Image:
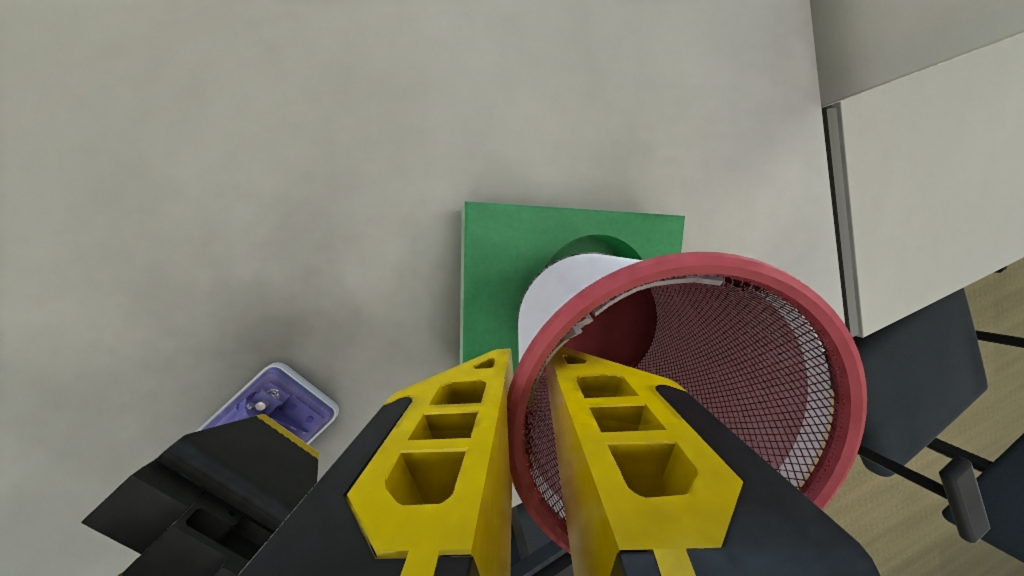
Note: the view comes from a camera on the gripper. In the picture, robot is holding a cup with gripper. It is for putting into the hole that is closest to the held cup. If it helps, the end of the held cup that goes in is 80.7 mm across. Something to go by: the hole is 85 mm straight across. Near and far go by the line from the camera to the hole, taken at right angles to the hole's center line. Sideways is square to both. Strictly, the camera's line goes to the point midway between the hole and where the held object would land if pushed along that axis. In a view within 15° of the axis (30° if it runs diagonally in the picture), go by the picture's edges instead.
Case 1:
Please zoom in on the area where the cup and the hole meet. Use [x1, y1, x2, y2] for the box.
[390, 170, 690, 470]
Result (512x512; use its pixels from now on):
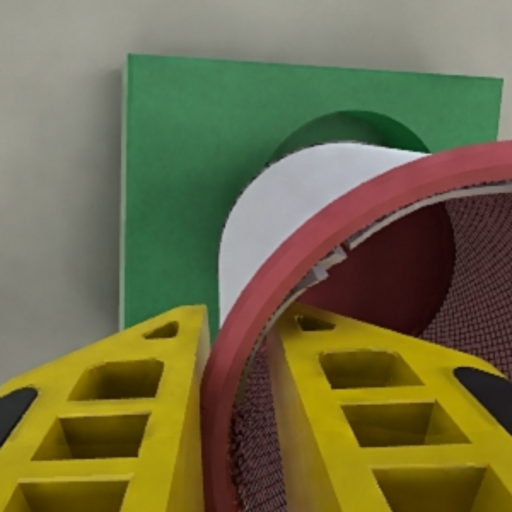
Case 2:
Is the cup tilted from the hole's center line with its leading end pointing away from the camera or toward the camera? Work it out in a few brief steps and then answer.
Leading end at (335, 259)
50 mm back along its center line: (389, 321)
If it were straight, that would be at (428, 310)
The difference has a component of 28.7 px toward the camera
At about 3.58 px/mm, that's 28.7 / 3.58 = 8.0 mm
Its tail end leans asin(8.0 / 50) = 9° that way, so its leading end points away from the camera
Final answer: Away
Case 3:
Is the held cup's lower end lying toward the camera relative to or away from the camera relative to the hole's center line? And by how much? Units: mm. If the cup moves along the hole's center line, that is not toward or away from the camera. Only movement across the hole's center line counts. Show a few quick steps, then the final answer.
Leading end at (335, 259), hole at (351, 217)
Gap along the axis ≈ 30.5 mm
Pushed straight in, it lands at (300, 240)
Its miss has a component of 37.2 px toward the camera
Scale that way ≈ 2.31 px/mm
Offset = 37.2 / 2.31 = 16.1 mm
Final answer: Toward, 16.1 mm
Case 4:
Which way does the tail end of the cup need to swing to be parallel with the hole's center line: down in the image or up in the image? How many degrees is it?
Up, 7 degrees
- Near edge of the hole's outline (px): (259, 176)
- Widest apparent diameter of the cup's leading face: 240 px
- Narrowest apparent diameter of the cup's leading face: 225 px
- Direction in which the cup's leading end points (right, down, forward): [-0.01, -0.18, 0.98]
